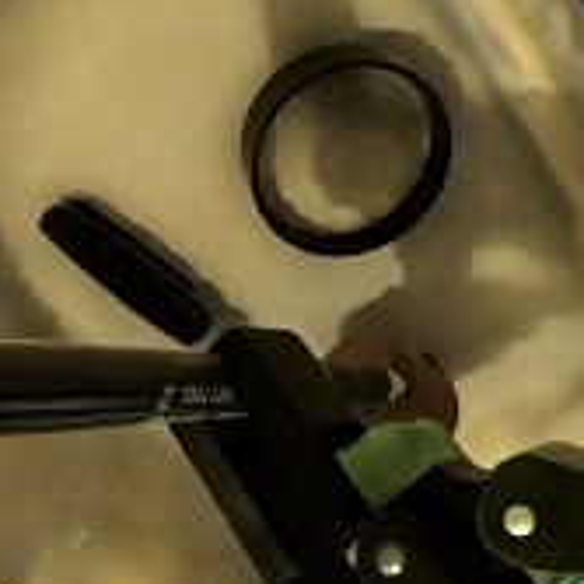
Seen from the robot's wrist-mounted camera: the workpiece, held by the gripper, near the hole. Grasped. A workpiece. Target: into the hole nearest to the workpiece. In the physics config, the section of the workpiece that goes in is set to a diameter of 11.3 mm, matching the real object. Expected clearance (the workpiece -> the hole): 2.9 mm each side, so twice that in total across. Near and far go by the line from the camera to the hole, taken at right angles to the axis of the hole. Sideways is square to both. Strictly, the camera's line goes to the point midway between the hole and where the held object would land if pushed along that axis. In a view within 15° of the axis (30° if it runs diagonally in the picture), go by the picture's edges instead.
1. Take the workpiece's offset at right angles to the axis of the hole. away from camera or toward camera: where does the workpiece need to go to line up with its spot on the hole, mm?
away from camera, 11.4 mm
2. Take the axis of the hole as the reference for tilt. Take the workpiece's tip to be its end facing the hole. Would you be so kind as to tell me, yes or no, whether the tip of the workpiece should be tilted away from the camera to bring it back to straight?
No
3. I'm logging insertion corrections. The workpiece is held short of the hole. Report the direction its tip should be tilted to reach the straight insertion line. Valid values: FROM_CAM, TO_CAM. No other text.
TO_CAM
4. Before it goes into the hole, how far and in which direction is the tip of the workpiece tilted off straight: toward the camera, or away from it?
6.5° away from the camera
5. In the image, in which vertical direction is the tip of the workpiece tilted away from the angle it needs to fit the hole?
Up
